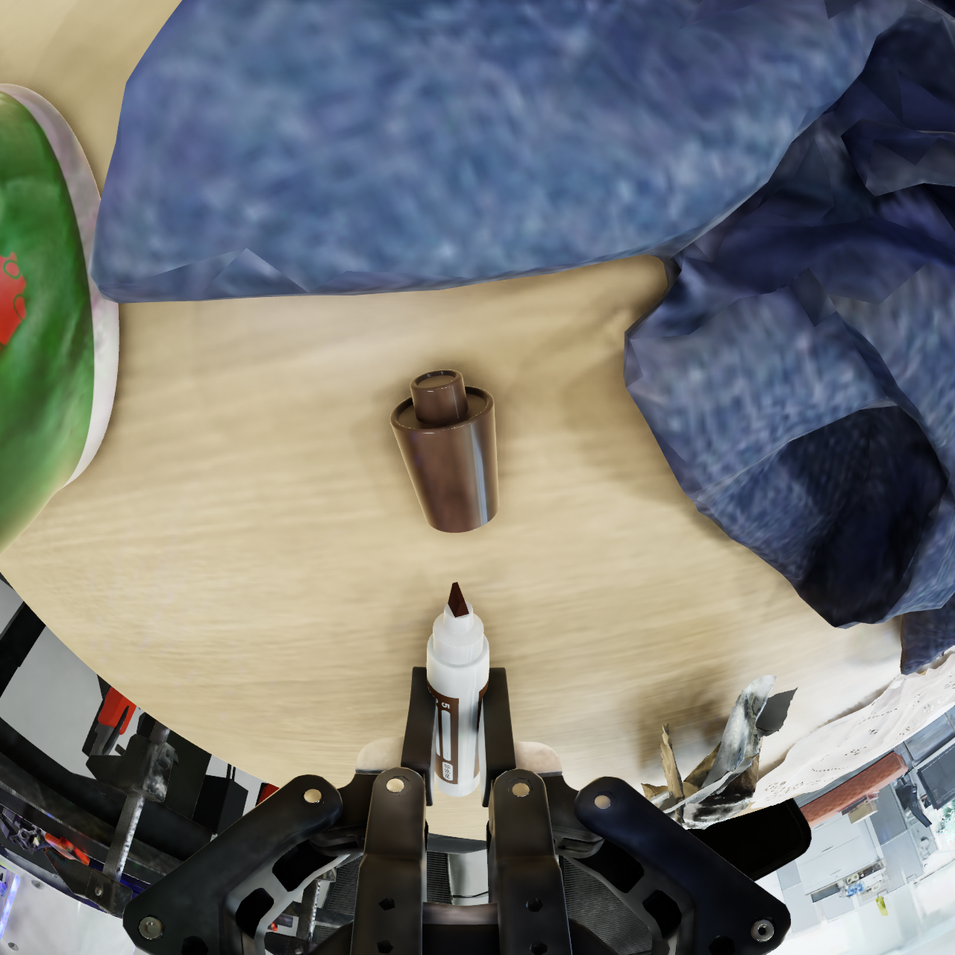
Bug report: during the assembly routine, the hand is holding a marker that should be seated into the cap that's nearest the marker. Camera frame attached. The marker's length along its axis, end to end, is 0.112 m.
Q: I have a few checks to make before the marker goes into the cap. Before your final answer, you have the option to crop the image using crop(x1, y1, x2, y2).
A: crop(330, 440, 580, 690)
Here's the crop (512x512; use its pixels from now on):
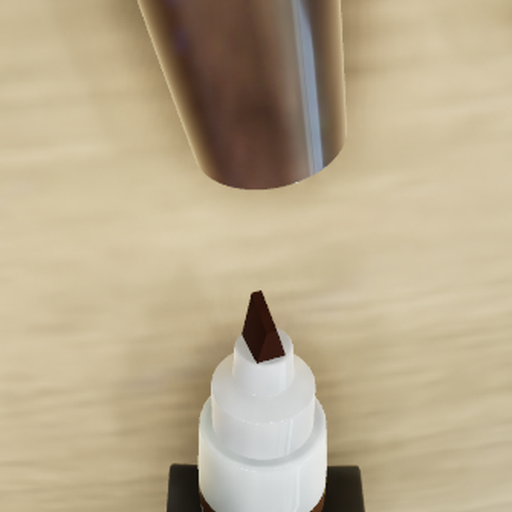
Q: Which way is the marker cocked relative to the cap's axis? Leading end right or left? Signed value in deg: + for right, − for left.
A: 10
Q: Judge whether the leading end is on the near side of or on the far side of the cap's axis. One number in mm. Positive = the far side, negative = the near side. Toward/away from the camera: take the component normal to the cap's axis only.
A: -2.5
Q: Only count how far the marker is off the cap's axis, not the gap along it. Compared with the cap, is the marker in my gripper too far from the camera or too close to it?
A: It's too close to the camera.
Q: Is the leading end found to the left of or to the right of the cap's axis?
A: left
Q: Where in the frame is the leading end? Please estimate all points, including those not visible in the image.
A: (262, 302)
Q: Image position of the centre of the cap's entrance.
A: (270, 140)
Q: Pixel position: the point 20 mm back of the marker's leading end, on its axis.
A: (261, 413)
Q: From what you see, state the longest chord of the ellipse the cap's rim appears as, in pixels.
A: 139
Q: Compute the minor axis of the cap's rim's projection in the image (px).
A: 83
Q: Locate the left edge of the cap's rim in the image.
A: (201, 156)
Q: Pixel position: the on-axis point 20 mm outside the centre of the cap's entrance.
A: (299, 280)
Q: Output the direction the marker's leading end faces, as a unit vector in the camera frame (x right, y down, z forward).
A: [0.04, -0.85, -0.53]
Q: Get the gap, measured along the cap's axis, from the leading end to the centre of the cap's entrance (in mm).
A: 19.5
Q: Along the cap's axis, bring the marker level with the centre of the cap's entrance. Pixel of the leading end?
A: (228, 165)
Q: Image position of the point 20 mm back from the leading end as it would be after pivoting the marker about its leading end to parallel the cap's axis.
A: (290, 410)
